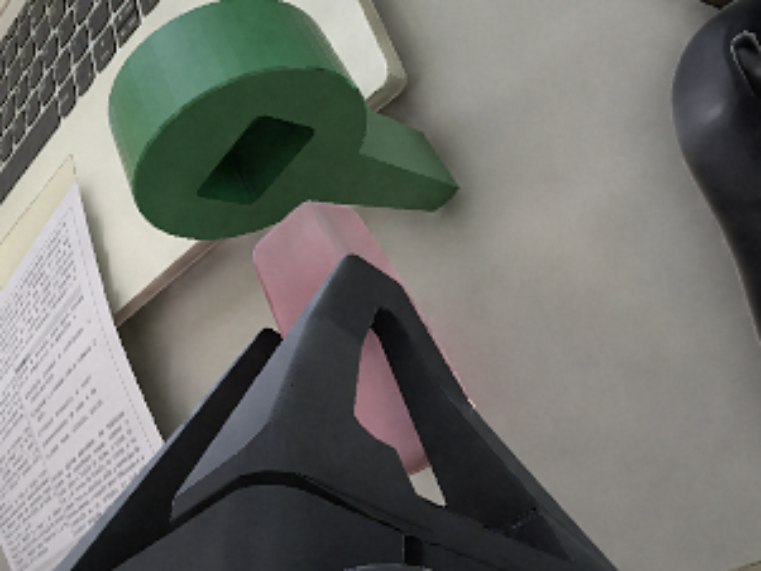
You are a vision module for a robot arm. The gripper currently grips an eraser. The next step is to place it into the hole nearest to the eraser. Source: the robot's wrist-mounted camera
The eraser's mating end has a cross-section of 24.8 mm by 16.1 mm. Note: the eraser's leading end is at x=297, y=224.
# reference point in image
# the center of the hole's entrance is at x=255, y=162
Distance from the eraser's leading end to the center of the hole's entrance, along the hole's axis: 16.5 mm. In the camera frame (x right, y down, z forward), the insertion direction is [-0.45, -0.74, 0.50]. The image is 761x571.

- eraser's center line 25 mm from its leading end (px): x=346, y=319
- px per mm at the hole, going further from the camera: 2.5
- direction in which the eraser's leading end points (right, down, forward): [-0.46, -0.78, 0.42]
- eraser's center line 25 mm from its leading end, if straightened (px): x=344, y=316
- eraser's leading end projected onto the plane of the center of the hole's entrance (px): x=270, y=170
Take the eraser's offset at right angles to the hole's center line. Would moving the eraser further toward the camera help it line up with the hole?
Yes
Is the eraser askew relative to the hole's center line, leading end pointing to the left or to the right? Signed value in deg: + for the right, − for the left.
0
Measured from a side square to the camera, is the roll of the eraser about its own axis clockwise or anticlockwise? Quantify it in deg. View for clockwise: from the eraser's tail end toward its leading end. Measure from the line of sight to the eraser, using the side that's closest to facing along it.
33 degrees anticlockwise
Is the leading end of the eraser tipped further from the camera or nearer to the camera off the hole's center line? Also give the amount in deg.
5 degrees nearer
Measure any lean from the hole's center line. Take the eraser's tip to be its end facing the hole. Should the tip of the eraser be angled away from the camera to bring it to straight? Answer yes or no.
yes
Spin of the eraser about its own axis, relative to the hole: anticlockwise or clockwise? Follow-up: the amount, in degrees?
3 degrees clockwise
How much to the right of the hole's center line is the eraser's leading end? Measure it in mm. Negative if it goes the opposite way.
2
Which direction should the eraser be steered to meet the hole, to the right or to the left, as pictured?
It should be steered to the left.
